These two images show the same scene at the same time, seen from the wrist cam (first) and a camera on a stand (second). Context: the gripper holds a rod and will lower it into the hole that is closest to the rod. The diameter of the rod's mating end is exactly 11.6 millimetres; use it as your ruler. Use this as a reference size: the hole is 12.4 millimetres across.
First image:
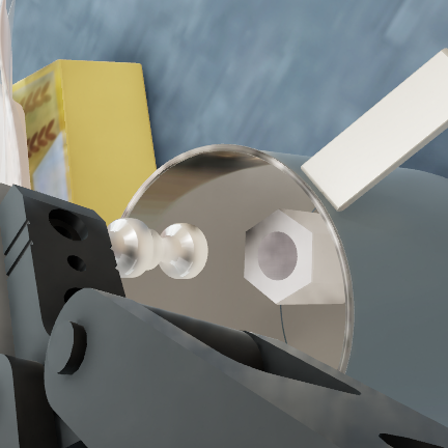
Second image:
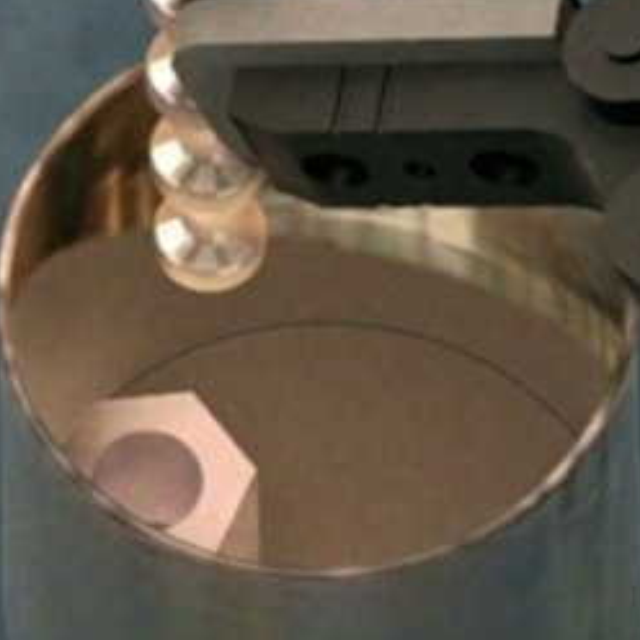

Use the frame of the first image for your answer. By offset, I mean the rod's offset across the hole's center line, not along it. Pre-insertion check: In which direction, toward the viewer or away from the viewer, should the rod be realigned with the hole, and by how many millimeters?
Away from the viewer, 9 mm
